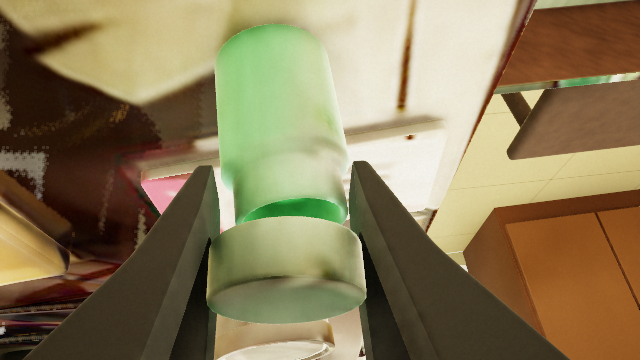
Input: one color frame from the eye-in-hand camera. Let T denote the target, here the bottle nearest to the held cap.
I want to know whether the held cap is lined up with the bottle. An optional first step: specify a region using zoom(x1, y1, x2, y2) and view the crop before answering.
zoom(170, 120, 410, 360)
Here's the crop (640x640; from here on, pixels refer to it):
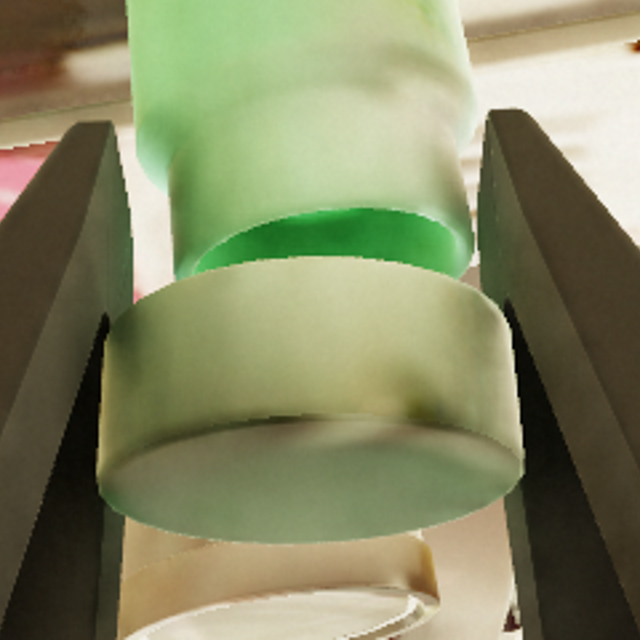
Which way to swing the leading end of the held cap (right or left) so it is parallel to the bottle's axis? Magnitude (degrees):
Left, 5°
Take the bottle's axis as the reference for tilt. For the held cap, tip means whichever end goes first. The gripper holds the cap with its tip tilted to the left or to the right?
The tip is tilted to the right.
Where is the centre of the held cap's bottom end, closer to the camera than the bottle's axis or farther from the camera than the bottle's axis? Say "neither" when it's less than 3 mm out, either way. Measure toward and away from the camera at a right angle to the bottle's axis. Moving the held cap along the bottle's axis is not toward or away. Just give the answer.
Closer
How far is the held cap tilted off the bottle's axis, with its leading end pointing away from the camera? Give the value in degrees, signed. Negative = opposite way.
1
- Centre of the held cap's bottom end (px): [309, 343]
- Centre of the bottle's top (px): [327, 274]
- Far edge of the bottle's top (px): [333, 333]
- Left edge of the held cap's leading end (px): [108, 354]
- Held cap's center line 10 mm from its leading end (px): [313, 476]
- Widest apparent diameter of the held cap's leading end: 403 px
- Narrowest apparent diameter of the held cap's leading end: 159 px
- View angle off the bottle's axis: 65°
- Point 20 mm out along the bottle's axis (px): [359, 516]
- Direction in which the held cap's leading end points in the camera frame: [-0.06, -0.86, 0.51]
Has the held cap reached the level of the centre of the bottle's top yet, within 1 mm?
No
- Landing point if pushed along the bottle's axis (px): [296, 235]
